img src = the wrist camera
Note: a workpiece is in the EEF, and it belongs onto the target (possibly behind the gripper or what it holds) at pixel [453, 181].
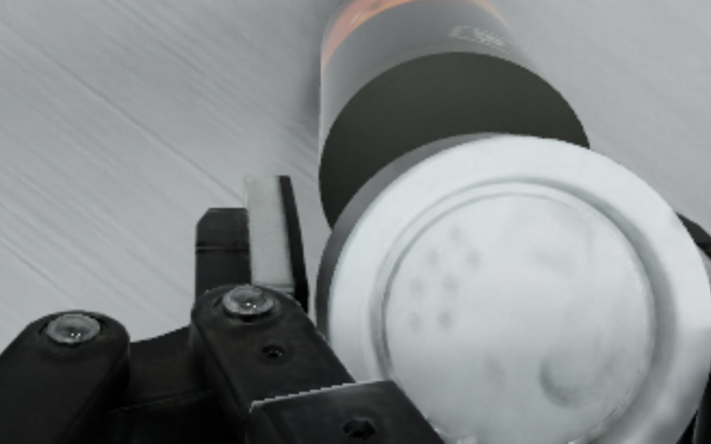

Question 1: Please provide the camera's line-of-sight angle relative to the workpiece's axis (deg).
18°
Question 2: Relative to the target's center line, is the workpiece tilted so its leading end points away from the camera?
Yes
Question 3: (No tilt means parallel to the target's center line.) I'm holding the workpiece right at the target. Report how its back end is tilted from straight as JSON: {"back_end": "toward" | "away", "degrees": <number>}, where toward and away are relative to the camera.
{"back_end": "toward", "degrees": 13}
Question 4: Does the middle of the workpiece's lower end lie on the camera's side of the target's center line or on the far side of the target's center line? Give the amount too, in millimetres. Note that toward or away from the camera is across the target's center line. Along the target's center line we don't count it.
Far side, 0.5 mm
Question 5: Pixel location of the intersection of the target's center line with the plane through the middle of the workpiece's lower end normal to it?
(490, 301)
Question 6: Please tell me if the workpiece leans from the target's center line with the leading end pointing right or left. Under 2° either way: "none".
Left
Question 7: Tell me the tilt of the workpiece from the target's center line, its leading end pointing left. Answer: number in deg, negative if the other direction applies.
+11
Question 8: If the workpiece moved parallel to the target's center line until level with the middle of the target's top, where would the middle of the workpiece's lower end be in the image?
(452, 185)
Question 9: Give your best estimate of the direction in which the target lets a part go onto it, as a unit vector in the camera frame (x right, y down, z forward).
[0.15, -0.28, 0.95]
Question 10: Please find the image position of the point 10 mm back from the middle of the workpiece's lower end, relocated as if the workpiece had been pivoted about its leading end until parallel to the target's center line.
(501, 347)
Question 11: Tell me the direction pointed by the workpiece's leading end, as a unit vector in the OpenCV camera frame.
[0.03, -0.01, 1.00]
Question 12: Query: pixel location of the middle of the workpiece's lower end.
(488, 305)
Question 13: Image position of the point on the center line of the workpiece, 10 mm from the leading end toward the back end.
(513, 323)
